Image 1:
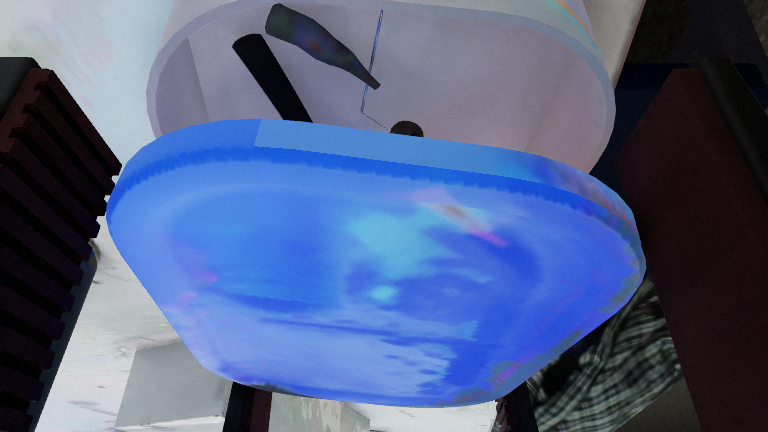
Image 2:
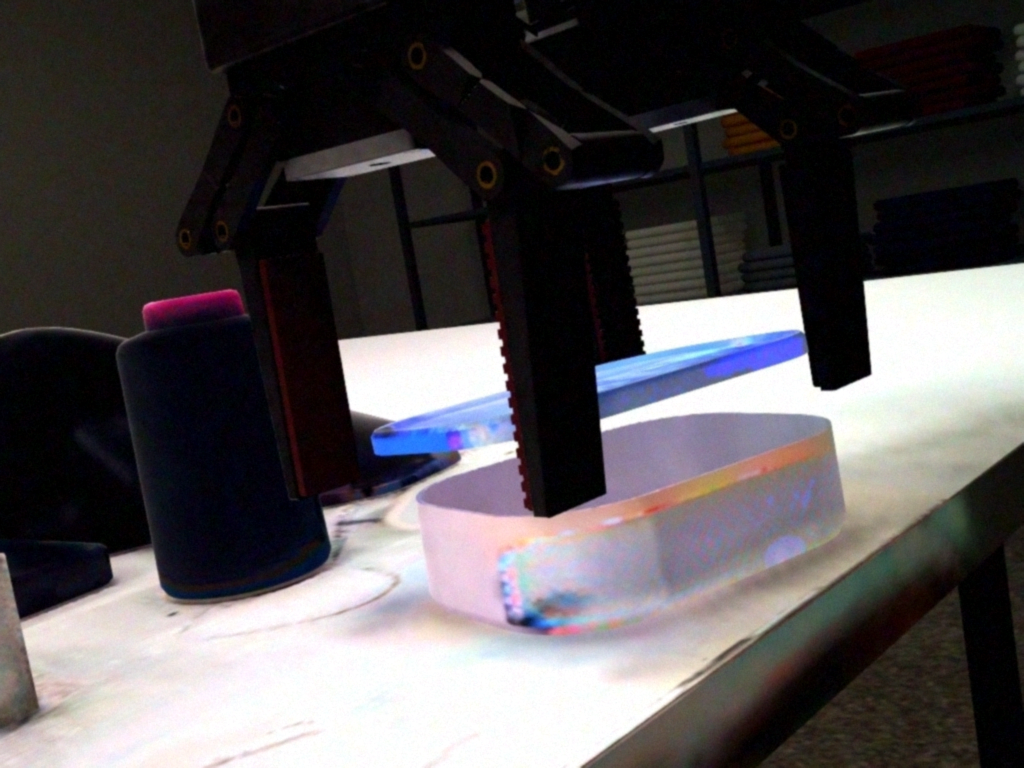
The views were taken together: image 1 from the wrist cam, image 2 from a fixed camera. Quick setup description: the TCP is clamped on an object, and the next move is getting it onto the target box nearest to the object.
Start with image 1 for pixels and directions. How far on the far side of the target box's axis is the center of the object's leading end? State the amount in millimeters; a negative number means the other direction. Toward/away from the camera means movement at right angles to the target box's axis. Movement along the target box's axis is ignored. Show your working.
Image 1: leading end at (365, 316), target box at (370, 230)
Image 2: leading end at (594, 399), target box at (625, 456)
Let g be the gap along the axis, d the offset away from image 1's camera, and s the offset to the right in image 1
s ≈ -1.1 mm
In image 1 it looks 21.7 mm out along the axis: 0.84 g + 0.54 d = 21.7
In image 2 it looks 19.0 mm out along the axis: 0.98 g - 0.13 d - 0.14 s = 19.0
Solving: g = 20.4 mm, d = 8.5 mm
So: 8.5
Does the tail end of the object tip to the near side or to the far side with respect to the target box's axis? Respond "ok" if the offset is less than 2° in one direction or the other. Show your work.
If it were straight, the object would be seen about 68° from end-on
It's seen about 68° from end-on
Its tail end leans 68 - 68 = 0°
So: ok
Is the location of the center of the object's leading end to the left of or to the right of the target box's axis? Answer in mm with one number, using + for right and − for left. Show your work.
Leading end at (365, 316), target box at (370, 230)
Gap along the axis ≈ 20.4 mm
Pushed straight on, it lands at (366, 246)
Its miss has a component of 4.1 px left
Scale that way ≈ 3.72 px/mm
Offset = 4.1 / 3.72 = 1.1 mm
So: -1.1
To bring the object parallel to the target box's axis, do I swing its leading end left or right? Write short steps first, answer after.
Leading end at (365, 316)
10 mm back along its center line: (361, 355)
If it were straight, that would be at (364, 355)
The difference has a component of 3.4 px left
At about 4.14 px/mm, that's 3.4 / 4.14 = 0.8 mm
Its tail end leans asin(0.8 / 10) = 5° that way, so its leading end points right
So: Left
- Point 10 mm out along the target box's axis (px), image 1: (370, 264)
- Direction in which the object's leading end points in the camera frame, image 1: [0.08, -0.83, 0.55]
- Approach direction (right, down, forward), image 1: [-0.01, -0.83, 0.56]
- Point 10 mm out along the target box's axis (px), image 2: (620, 426)
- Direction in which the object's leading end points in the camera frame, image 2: [0.22, 0.97, 0.06]
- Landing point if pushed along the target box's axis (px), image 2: (604, 463)
